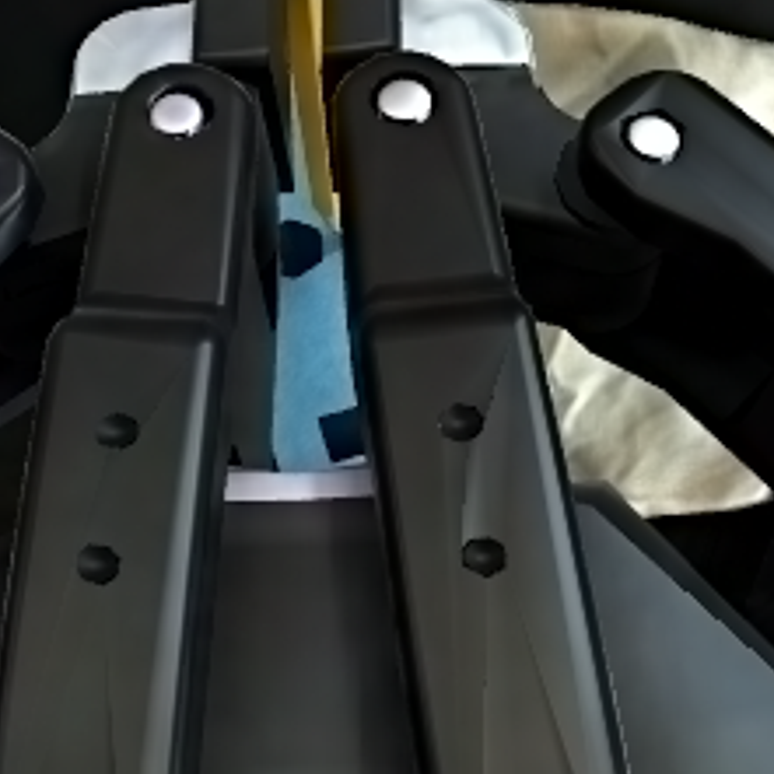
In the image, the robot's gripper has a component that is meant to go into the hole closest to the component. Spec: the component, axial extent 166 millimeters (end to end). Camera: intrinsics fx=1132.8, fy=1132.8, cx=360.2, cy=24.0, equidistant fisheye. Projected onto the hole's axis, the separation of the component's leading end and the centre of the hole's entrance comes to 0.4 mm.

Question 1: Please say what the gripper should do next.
Tilt the component's tail end 6.0 degrees to the far side, pivoting on its leading end. Shift the component 8.5 mm left. Then slide it straight in.
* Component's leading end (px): (337, 232)
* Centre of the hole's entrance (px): (291, 248)
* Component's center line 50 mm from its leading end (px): (319, 78)
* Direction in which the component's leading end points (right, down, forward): [0.03, 0.58, 0.81]
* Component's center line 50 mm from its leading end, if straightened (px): (312, 49)
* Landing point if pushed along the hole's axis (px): (337, 233)
